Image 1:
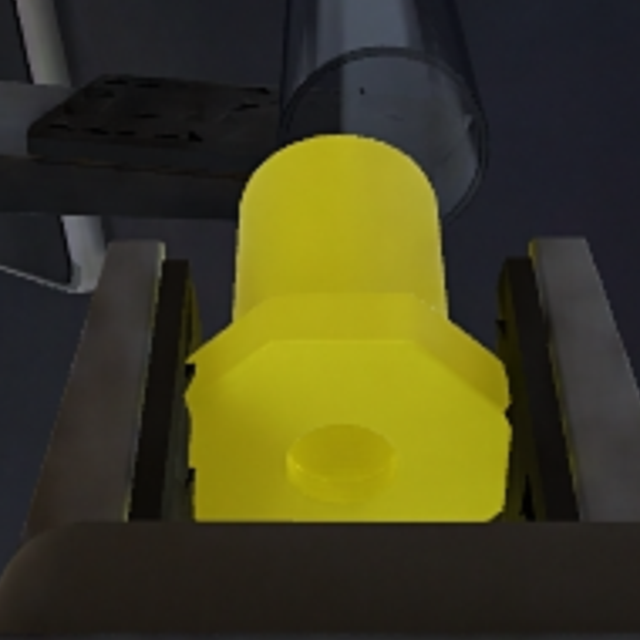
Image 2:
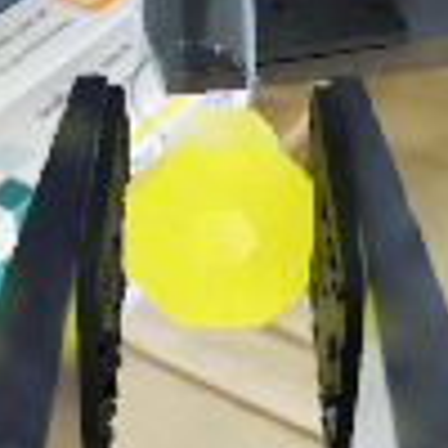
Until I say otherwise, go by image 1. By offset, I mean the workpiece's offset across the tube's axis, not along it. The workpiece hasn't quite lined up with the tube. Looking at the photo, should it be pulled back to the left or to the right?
It should be pulled back to the right.
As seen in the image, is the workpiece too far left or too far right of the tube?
Too far left
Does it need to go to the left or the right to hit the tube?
right
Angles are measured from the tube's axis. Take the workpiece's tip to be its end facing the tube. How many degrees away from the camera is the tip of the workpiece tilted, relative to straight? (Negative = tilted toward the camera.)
-17°
